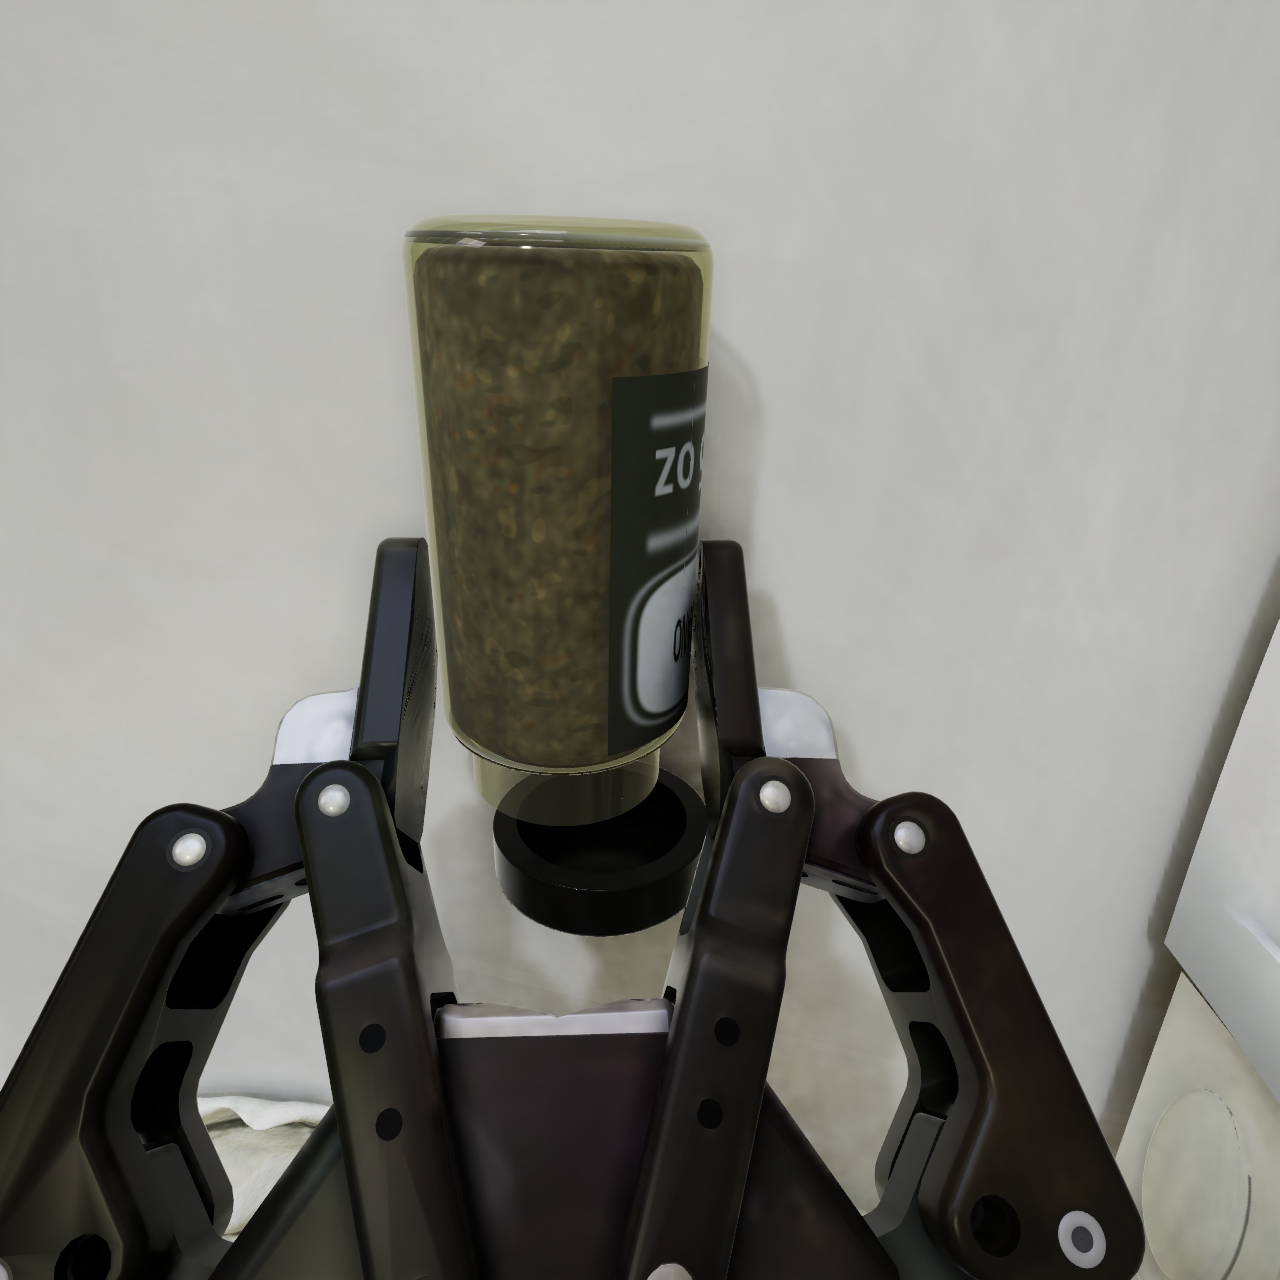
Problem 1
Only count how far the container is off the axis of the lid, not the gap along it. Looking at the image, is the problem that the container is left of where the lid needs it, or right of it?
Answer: It's left of it.
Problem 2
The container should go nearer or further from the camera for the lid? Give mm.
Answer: Further, 7 mm.
